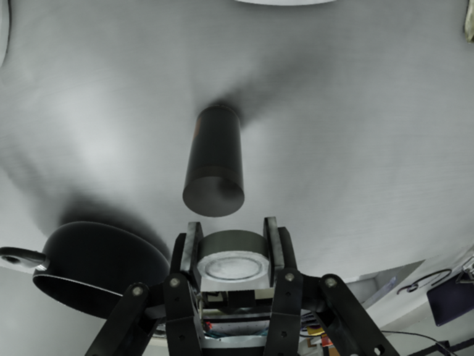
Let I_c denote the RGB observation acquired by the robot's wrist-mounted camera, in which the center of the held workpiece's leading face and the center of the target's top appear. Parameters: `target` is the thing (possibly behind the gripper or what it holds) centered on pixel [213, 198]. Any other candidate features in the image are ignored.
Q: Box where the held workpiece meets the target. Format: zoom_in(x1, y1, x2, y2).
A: zoom_in(130, 100, 320, 290)
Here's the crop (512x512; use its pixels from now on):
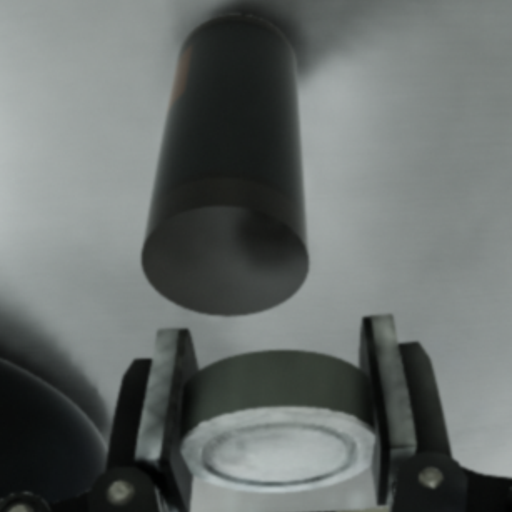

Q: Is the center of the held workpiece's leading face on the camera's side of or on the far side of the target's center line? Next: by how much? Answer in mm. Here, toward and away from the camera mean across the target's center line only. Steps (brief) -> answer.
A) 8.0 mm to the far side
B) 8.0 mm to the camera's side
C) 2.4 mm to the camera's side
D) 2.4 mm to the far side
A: Leading end at [277, 401], target at [225, 266]
Gap along the axis ≈ 34.9 mm
Pushed straight on, it lands at [274, 273]
Its miss has a component of 6.6 px away from the camera
Scale that way ≈ 2.7 px/mm
Offset = 6.6 / 2.7 = 2.4 mm
Answer: D

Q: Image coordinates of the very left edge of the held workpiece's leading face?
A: [180, 401]

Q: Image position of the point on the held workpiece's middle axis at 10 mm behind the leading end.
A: [279, 444]

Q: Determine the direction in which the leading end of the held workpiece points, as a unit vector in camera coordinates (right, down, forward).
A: [-0.05, -0.71, 0.70]

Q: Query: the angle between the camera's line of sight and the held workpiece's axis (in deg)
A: 62

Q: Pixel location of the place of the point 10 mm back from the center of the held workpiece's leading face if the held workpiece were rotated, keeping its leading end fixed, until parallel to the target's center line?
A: [278, 444]
